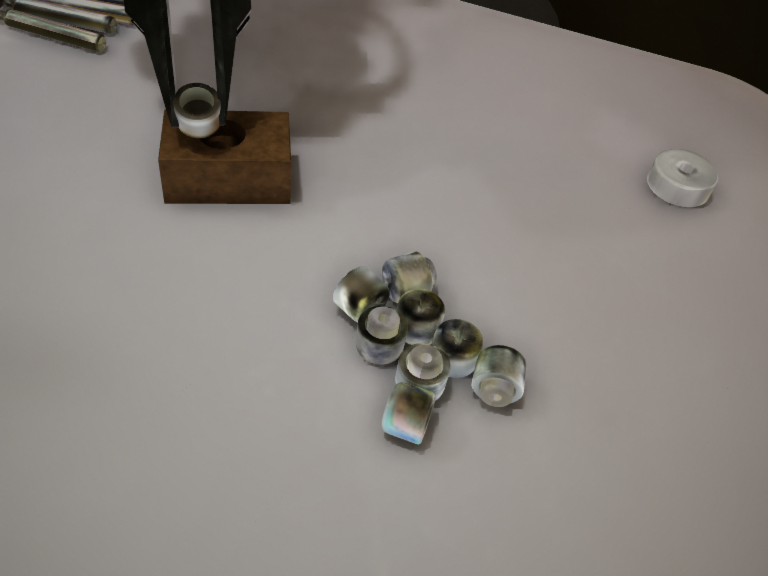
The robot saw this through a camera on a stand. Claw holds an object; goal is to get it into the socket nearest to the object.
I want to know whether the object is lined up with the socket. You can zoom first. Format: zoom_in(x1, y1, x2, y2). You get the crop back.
zoom_in(130, 60, 280, 210)
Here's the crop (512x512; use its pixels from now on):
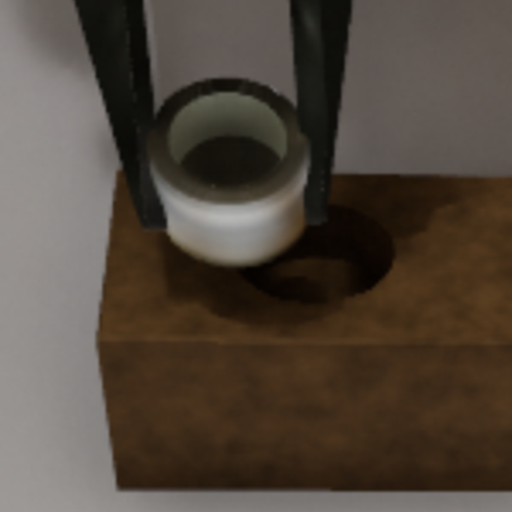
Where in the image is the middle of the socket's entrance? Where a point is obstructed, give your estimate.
(313, 251)
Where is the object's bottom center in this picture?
(236, 213)
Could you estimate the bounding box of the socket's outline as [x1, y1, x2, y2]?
[232, 203, 394, 302]
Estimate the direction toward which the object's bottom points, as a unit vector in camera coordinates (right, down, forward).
[-0.15, 0.40, 0.90]
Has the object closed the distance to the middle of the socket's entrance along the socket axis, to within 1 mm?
no
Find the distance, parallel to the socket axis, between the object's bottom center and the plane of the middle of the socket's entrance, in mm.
6 mm
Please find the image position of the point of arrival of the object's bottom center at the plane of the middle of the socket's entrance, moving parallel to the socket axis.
(240, 264)
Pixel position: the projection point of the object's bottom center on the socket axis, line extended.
(310, 200)
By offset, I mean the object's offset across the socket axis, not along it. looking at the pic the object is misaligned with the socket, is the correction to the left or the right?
to the right
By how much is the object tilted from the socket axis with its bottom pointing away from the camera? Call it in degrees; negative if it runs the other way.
17
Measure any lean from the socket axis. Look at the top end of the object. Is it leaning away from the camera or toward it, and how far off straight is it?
Toward the camera, 17 degrees
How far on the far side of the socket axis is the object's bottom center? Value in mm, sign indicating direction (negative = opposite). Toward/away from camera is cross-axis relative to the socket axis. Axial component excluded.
-2
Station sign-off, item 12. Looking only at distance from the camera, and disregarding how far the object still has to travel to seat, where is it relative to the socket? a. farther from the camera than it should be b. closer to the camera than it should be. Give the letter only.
b
